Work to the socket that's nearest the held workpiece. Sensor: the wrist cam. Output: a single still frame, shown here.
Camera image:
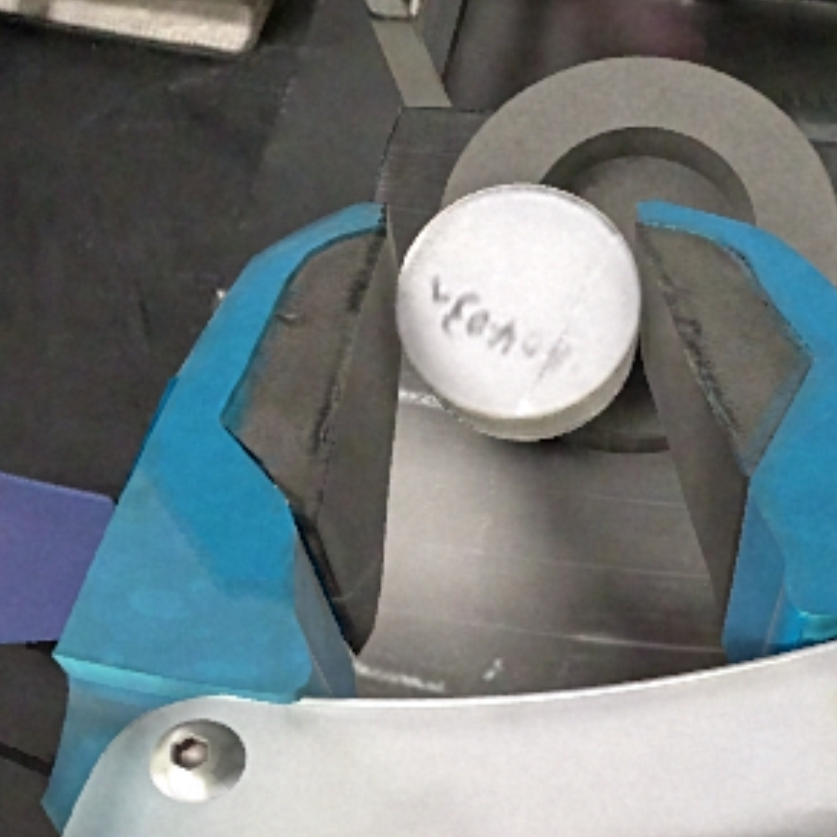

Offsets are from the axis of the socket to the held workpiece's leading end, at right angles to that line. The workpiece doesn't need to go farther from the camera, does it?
Yes, it does.
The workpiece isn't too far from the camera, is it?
No, it isn't.
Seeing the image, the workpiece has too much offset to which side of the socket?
The left
